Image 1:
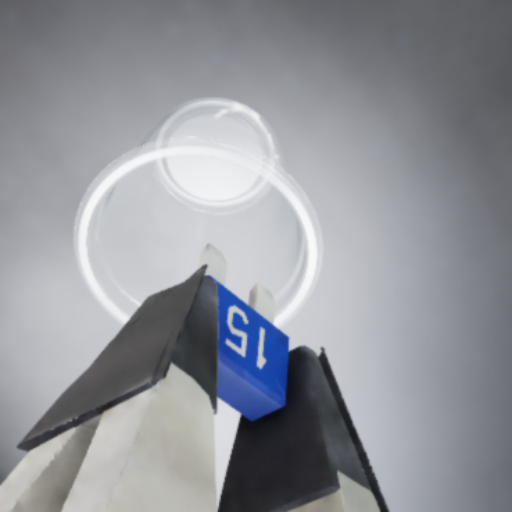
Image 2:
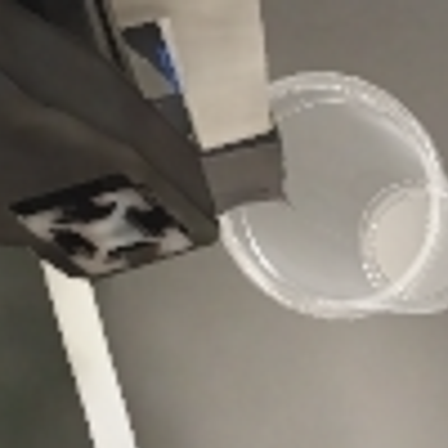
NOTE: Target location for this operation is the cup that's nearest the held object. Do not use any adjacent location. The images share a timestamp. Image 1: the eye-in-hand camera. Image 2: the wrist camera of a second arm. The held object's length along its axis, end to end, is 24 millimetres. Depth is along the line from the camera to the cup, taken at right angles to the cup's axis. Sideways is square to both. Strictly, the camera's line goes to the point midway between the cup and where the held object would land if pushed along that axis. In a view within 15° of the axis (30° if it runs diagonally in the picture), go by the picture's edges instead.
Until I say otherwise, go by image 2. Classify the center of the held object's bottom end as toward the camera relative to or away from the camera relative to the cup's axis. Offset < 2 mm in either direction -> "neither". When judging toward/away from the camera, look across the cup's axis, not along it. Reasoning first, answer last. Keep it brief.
Image 2: leading end at (277, 170), cup at (327, 195)
Image 1: leading end at (239, 267), cup at (197, 252)
Let g be the gap along the axis, d the offset away from image 2's camera, and s the offset downward in image 2
s ≈ 0.4 mm
In image 2 it looks 8.2 mm out along the axis: 0.53 g + 0.85 d = 8.2
In image 1 it looks 7.6 mm across the axis (right is positive): 1.0 d - 0.05 s = 7.6
Solving: g = 3.3 mm, d = 7.6 mm
So: Away
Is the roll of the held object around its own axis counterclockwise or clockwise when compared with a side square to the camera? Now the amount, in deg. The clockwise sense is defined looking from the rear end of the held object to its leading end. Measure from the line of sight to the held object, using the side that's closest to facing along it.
Clockwise, 23°
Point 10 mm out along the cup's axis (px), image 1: (190, 287)
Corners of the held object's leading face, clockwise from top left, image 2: (257, 131), (265, 129), (296, 210), (288, 212)
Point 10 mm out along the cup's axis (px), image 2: (294, 177)
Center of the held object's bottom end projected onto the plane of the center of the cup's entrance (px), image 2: (288, 176)
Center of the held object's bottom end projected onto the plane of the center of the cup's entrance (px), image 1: (241, 257)
